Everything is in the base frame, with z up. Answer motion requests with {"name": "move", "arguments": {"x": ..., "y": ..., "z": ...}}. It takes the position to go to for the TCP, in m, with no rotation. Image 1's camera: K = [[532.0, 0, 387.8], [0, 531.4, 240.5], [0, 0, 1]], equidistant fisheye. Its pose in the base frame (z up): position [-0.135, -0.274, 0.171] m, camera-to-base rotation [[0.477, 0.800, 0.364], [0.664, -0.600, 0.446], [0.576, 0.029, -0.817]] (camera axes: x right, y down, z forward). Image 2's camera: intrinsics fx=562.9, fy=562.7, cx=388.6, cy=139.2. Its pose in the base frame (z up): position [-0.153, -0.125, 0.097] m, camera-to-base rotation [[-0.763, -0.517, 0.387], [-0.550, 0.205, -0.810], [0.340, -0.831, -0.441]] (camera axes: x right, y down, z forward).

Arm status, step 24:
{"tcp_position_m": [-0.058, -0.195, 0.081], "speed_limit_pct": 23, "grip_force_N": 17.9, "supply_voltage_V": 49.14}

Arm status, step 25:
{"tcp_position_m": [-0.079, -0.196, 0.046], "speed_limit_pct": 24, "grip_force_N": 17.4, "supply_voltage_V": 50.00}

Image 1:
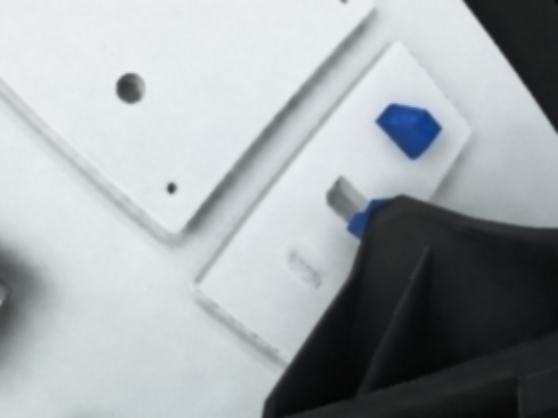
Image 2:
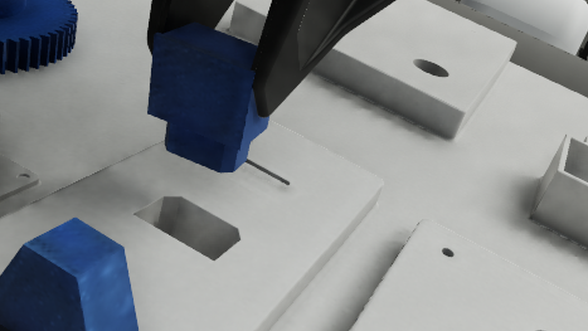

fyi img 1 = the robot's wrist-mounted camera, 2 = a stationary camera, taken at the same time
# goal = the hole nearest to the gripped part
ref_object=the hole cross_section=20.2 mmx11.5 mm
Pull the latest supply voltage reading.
50.00 V
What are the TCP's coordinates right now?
[-0.079, -0.196, 0.046]
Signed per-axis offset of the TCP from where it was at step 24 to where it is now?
[-0.021, -0.001, -0.035]
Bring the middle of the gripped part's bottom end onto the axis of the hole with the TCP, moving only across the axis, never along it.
{"name": "move", "arguments": {"x": -0.086, "y": -0.190, "z": 0.046}}
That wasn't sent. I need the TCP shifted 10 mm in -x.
{"name": "move", "arguments": {"x": -0.089, "y": -0.196, "z": 0.046}}
